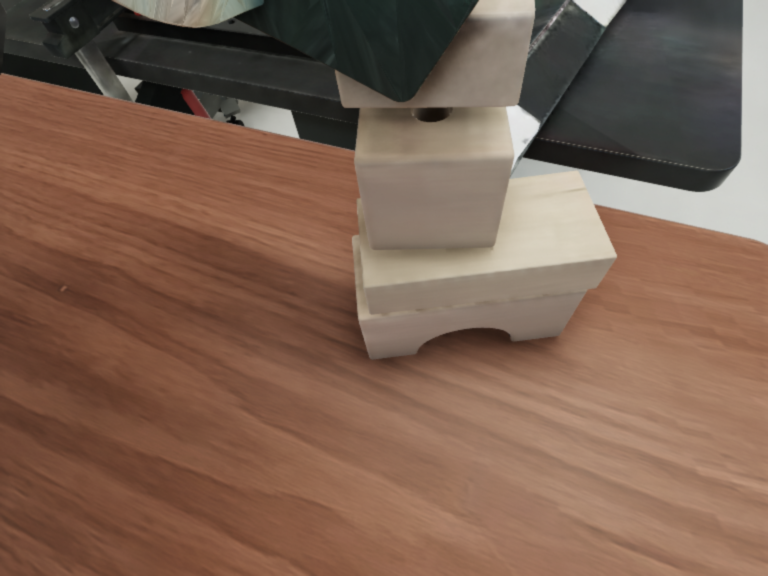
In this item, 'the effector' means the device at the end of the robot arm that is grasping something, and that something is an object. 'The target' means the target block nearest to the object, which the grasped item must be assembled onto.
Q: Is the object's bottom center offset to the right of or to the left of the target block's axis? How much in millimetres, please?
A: right, 0.2 mm
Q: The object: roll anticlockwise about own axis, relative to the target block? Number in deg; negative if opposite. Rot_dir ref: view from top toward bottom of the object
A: -4
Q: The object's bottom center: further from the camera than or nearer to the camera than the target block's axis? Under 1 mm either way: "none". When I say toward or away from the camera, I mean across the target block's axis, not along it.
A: none
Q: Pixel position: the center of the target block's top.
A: [431, 108]
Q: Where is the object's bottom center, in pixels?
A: [432, 56]
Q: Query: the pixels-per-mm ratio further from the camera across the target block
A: 3.1
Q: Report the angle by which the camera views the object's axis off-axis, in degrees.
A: 59 degrees
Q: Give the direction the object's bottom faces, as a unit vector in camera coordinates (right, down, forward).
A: [0.09, 0.51, 0.85]
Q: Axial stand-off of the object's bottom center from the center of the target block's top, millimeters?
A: 11.1 mm
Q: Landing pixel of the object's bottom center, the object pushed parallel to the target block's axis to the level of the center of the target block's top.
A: [432, 110]
